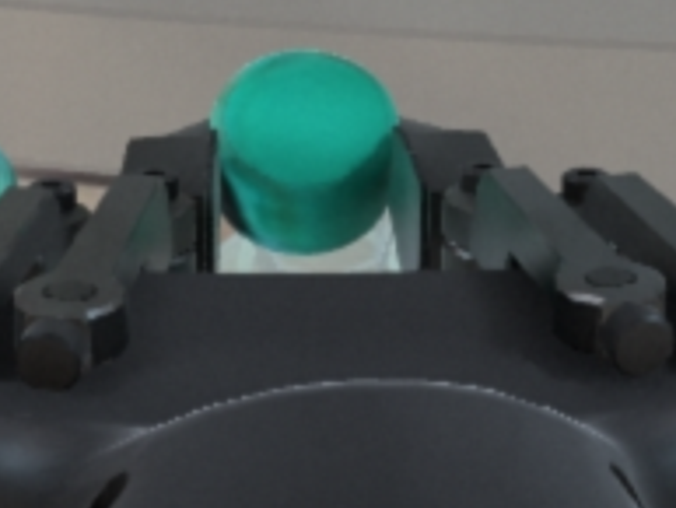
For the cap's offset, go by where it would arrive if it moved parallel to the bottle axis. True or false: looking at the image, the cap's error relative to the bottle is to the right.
False
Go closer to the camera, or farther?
Farther.
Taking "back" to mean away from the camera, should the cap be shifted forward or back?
back
